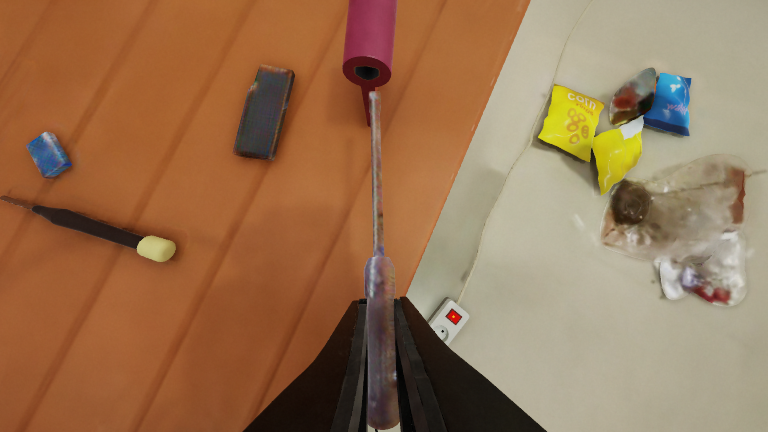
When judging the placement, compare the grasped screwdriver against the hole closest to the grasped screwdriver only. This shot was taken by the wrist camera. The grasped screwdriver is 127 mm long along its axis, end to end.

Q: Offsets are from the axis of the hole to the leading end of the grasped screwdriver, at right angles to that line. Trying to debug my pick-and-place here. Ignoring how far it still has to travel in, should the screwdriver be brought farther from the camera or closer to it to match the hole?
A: Closer
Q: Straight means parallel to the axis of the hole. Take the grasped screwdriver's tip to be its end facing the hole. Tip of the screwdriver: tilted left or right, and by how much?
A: Left by 5.5°
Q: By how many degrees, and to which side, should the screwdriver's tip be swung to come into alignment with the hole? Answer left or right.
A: 5.5 degrees, right
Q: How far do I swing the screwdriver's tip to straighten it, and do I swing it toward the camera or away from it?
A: 9.6°, toward the camera
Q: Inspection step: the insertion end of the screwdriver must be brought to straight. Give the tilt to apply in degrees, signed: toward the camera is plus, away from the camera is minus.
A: 9.6°
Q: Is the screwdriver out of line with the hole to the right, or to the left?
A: right
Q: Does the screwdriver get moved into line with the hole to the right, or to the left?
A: left
